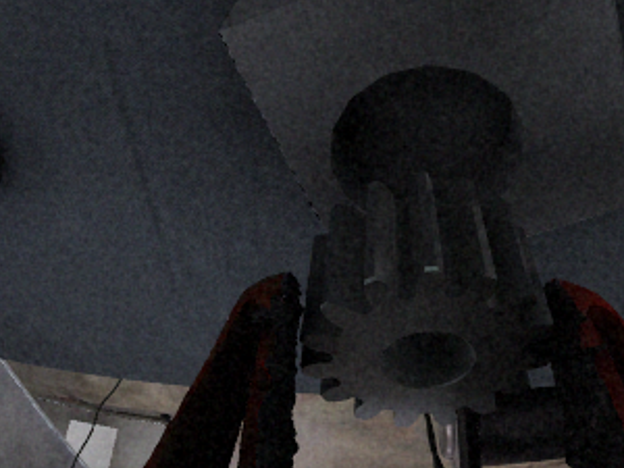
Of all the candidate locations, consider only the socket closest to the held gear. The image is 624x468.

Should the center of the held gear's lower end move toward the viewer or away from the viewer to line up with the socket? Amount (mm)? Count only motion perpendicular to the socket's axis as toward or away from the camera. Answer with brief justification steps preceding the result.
Leading end at (419, 261), socket at (428, 154)
Gap along the axis ≈ 30.5 mm
Pushed straight in, it lands at (411, 169)
Its miss has a component of 13.1 px away from the viewer
Scale that way ≈ 3.44 px/mm
Offset = 13.1 / 3.44 = 3.8 mm
Answer: toward, 3.8 mm

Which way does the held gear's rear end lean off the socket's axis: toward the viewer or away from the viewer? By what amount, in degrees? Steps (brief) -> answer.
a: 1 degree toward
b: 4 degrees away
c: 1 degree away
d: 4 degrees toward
Leading end at (419, 261)
20 mm back along its center line: (426, 338)
If it were straight, that would be at (426, 343)
The difference has a component of 4.3 px toward the viewer
At about 3.41 px/mm, that's 4.3 / 3.41 = 1.3 mm
Its rear end leans asin(1.3 / 20) = 4° that way, so its leading end points away from the viewer
Answer: d

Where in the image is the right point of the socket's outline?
(525, 142)

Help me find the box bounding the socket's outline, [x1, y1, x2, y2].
[330, 67, 524, 227]

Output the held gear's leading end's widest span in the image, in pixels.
214 px

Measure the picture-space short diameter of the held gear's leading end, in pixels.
160 px

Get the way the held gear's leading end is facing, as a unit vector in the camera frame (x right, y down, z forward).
[0.00, -0.47, 0.88]

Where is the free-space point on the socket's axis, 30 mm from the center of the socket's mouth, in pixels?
(440, 243)

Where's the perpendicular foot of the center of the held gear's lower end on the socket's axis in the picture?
(440, 245)
